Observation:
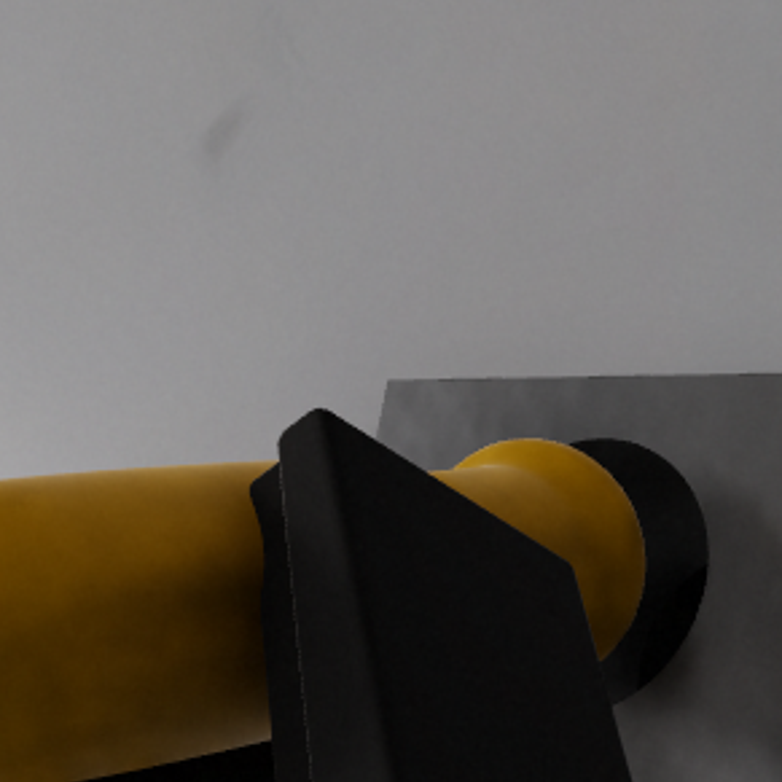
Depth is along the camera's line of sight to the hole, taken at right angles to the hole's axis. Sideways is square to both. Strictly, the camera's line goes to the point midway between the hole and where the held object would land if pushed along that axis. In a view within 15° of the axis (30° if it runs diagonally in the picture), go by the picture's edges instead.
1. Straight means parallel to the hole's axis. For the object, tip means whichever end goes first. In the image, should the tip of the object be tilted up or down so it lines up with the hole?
down

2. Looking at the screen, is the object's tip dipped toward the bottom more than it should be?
No

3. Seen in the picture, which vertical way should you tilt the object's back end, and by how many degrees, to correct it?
Up, 16.2°

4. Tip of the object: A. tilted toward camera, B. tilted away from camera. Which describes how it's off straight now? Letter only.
B
